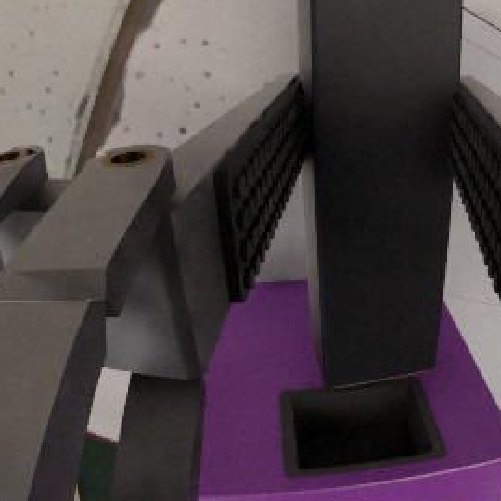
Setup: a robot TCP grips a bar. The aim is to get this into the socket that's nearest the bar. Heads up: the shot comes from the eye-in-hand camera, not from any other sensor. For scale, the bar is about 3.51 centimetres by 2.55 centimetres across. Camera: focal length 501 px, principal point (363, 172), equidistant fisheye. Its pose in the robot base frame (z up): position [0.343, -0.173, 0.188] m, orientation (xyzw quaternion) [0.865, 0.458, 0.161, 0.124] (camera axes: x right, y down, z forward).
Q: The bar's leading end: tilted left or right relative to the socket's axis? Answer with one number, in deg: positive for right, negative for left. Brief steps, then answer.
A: Leading end at (371, 355)
50 mm back along its center line: (373, 215)
If it were straight, that would be at (372, 216)
The difference has a component of 1.6 px right
At about 3.7 px/mm, that's 1.6 / 3.7 = 0.4 mm
Its rear end leans asin(0.4 / 50) = 0° that way
=> 0
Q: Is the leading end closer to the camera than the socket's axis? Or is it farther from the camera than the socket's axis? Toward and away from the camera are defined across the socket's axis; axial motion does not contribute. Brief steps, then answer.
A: Leading end at (371, 355), socket at (358, 424)
Gap along the axis ≈ 12.6 mm
Pushed straight in, it lands at (371, 382)
Its miss has a component of 42.1 px farther from the camera
Scale that way ≈ 2.23 px/mm
Offset = 42.1 / 2.23 = 18.9 mm
=> Farther
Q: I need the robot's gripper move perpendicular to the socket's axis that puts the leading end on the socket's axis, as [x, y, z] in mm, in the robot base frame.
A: [-3.8, -6.1, 17.9]
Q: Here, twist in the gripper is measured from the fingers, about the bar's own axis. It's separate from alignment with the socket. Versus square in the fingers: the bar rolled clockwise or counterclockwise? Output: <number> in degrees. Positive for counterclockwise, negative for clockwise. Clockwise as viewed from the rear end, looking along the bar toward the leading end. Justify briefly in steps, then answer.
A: Across its leading end, its midline runs from (317, 363) to (422, 345)
Square in the fingers, that would run from (317, 353) to (425, 355)
So it's rolled about 16° counterclockwise
=> 16
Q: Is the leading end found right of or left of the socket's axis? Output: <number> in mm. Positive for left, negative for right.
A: -4.2
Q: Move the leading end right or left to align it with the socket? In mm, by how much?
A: 4.2 mm left
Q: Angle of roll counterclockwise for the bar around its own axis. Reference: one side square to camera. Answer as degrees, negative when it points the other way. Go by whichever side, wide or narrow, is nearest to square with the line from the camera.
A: 16
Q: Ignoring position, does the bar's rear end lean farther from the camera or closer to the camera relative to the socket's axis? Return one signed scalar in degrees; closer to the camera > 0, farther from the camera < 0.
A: -1
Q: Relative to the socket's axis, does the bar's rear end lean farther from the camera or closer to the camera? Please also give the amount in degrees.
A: 1° farther
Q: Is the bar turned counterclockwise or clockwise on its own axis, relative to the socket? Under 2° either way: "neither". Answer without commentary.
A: Counterclockwise
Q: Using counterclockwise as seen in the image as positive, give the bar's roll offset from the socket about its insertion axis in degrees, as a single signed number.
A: 5
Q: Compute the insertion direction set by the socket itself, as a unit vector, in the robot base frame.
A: [0.85, -0.53, 0.00]
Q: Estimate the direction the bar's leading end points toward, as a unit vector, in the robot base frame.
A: [0.84, -0.54, 0.01]
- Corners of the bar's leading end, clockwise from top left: (311, 338), (410, 323), (436, 370), (325, 391)
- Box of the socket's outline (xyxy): [290, 382, 434, 470]
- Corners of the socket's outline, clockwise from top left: (290, 396), (410, 382), (434, 451), (296, 470)
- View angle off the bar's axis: 48°
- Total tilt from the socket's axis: 1°
